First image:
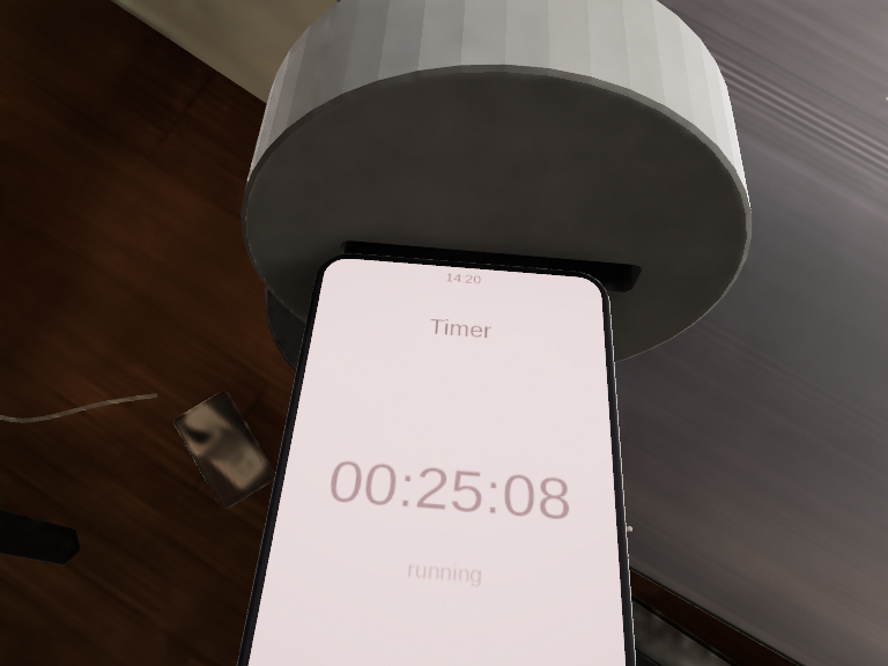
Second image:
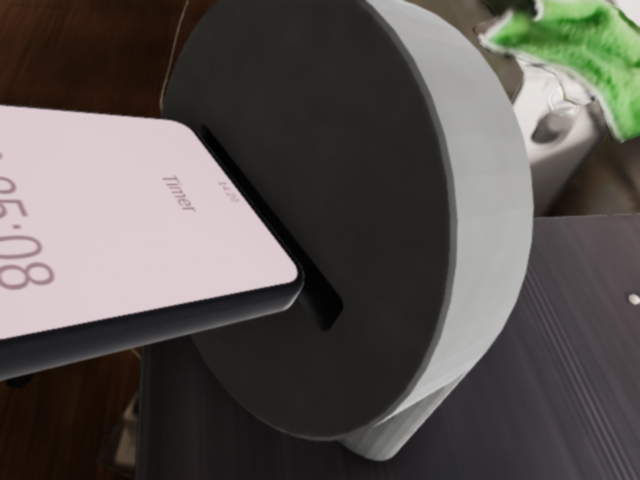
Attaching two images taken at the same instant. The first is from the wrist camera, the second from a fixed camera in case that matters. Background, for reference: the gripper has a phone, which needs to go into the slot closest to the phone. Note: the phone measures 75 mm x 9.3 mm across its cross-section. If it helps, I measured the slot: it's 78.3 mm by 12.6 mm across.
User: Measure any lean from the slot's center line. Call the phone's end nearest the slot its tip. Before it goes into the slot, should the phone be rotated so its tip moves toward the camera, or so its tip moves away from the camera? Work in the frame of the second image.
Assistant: It should be rotated so its tip moves toward the camera.
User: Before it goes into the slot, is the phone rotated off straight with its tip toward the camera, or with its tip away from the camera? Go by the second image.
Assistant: It's rotated with its tip away from the camera.
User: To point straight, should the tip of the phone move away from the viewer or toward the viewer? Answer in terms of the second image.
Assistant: toward
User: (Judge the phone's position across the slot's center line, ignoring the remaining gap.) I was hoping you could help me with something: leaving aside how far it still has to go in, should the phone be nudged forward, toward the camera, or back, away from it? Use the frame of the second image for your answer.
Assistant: forward
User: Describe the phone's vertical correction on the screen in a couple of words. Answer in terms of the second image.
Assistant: Move it down
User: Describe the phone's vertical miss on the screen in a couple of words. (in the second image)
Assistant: Too far up
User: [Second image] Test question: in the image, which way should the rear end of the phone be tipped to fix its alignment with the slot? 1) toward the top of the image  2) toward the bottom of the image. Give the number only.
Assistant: 2
